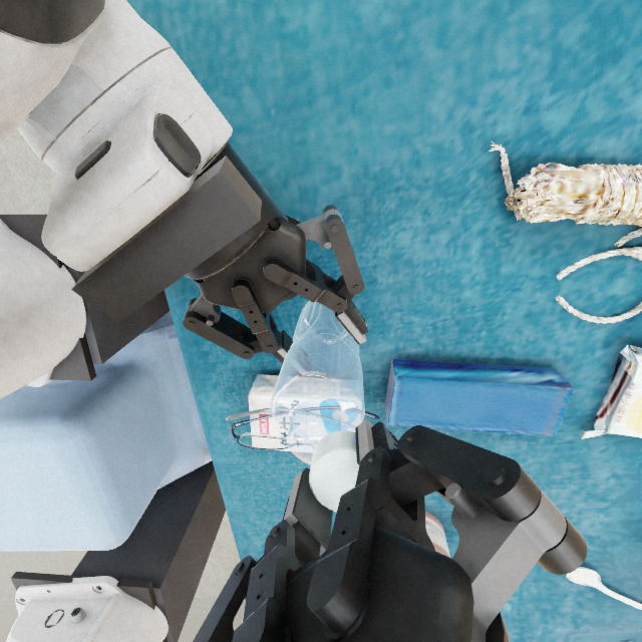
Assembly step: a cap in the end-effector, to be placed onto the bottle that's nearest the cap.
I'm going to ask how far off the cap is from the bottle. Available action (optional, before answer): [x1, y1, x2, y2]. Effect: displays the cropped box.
[280, 370, 480, 570]
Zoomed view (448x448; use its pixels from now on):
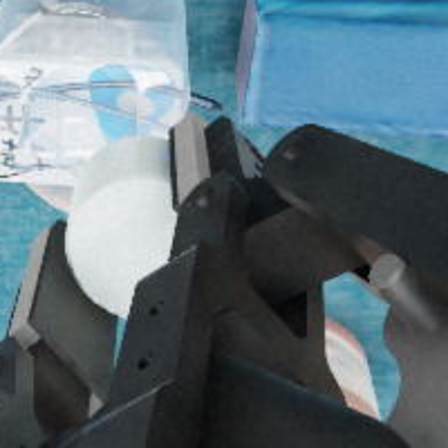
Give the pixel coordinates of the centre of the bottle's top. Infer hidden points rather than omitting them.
[74, 167]
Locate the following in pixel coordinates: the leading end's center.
[147, 205]
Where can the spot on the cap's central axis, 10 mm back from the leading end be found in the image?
[146, 229]
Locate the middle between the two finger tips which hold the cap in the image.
[143, 217]
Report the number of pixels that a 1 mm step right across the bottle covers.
4.3
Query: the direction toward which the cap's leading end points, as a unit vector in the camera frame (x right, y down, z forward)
[0.08, -0.16, 0.98]
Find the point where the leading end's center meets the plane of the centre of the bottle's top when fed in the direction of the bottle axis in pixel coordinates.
[147, 188]
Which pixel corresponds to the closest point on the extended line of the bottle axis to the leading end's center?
[72, 184]
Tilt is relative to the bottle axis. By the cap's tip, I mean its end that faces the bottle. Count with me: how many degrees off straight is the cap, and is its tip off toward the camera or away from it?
13 degrees, away from the camera.
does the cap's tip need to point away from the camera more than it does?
no
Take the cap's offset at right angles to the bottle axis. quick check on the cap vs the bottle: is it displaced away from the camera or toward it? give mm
away from the camera, 4 mm
